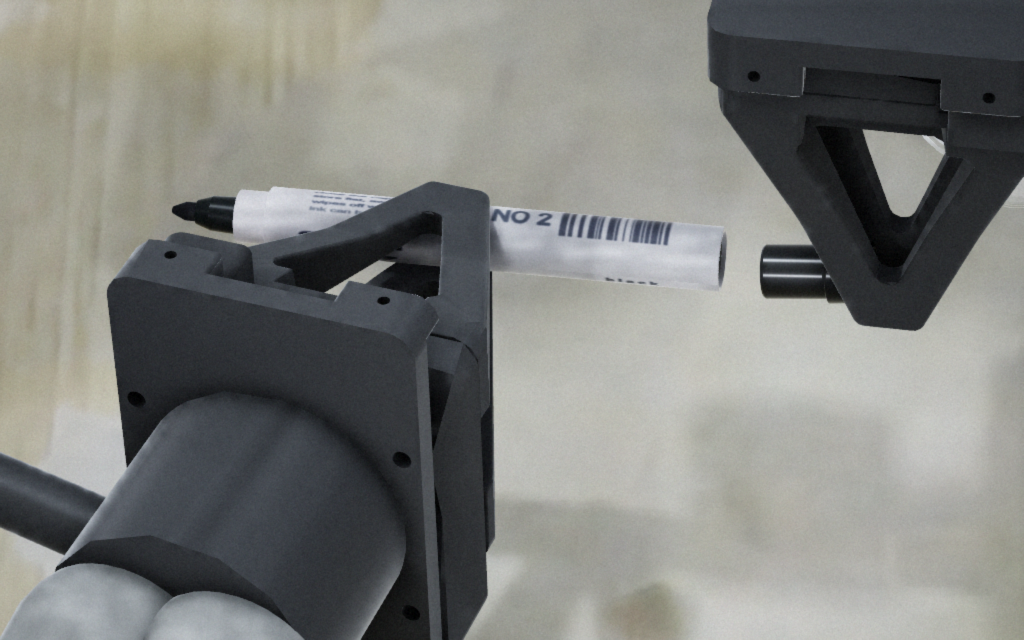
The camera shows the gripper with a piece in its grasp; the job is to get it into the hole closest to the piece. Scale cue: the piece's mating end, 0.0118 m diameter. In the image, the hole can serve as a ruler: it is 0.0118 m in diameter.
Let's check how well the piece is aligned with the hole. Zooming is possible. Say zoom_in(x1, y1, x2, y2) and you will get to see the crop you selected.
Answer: zoom_in(680, 160, 860, 340)
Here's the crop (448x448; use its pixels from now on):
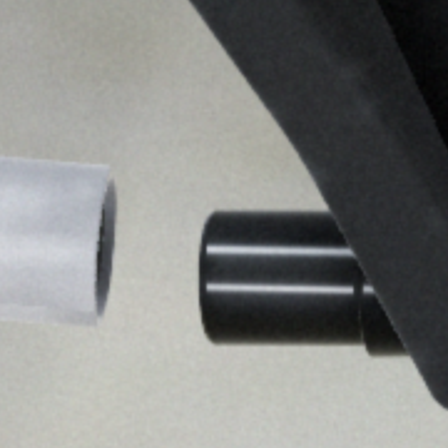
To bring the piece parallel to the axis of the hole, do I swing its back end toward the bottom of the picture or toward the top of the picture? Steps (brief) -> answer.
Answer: Leading end at [209, 277]
10 mm back along its center line: [323, 277]
If it were straight, that would be at [323, 288]
The difference has a component of 10.2 px toward the top of the picture
At about 11.59 px/mm, that's 10.2 / 11.59 = 0.9 mm
Its back end leans asin(0.9 / 10) = 5° that way, so its leading end points toward the bottom of the picture
=> down
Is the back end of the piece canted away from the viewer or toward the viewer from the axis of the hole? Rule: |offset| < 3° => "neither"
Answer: toward
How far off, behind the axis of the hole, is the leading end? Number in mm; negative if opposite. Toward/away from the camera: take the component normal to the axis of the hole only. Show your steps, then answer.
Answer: Leading end at [209, 277], hole at [106, 247]
Gap along the axis ≈ 8.7 mm
Pushed straight in, it lands at [109, 268]
Its miss has a component of 5.0 px away from the viewer
Scale that way ≈ 1.32 px/mm
Offset = 5.0 / 1.32 = 3.8 mm
=> +3.8
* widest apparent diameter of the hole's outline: 140 px
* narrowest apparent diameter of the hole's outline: 16 px
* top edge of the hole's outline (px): [112, 177]
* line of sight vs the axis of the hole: 83°
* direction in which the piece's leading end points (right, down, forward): [-0.97, 0.00, 0.24]
